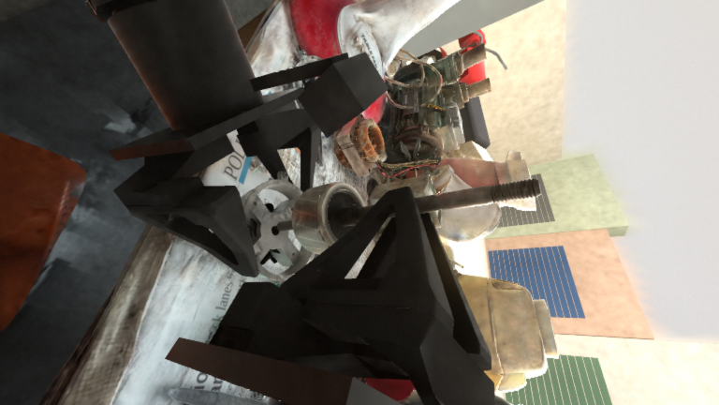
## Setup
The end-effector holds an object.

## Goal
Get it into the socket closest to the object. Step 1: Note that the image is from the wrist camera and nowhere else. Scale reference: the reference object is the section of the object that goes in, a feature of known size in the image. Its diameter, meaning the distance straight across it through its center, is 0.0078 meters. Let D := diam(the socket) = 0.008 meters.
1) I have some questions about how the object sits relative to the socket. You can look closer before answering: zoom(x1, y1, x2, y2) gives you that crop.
zoom(210, 190, 310, 290)
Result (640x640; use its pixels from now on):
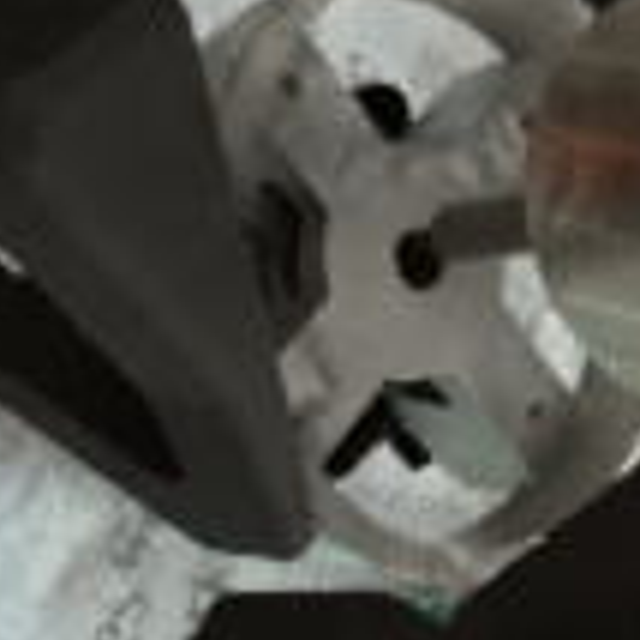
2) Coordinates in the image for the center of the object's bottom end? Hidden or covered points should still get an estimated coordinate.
(457, 232)
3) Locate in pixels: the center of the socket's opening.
(420, 258)
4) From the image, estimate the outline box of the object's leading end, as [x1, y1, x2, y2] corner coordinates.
[429, 200, 483, 264]
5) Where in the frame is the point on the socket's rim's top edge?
(416, 226)
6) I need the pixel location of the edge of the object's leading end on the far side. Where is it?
(483, 227)
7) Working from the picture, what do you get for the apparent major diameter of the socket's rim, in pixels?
64 px
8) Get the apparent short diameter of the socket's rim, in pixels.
49 px
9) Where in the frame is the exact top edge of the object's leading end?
(452, 200)
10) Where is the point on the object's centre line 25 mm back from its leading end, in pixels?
(590, 211)
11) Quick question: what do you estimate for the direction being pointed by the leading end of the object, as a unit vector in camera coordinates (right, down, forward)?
[-0.78, 0.15, 0.60]
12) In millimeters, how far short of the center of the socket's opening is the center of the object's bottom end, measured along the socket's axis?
11.6 mm
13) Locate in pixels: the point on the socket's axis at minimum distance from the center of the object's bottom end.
(486, 248)
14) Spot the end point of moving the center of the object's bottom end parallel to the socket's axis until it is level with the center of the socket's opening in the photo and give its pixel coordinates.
(390, 243)
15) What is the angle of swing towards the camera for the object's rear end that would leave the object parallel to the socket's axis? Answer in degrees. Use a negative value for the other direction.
-8
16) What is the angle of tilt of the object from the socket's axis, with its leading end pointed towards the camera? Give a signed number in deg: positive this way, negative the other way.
-8
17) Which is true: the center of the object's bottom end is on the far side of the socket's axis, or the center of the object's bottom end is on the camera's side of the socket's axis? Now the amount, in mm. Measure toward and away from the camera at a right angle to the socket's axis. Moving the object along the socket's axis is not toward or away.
Camera's side, 4.5 mm
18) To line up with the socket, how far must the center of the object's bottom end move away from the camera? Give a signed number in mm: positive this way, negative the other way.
4.5
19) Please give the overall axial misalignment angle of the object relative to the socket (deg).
8°
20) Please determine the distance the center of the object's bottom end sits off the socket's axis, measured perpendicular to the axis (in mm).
5.2 mm
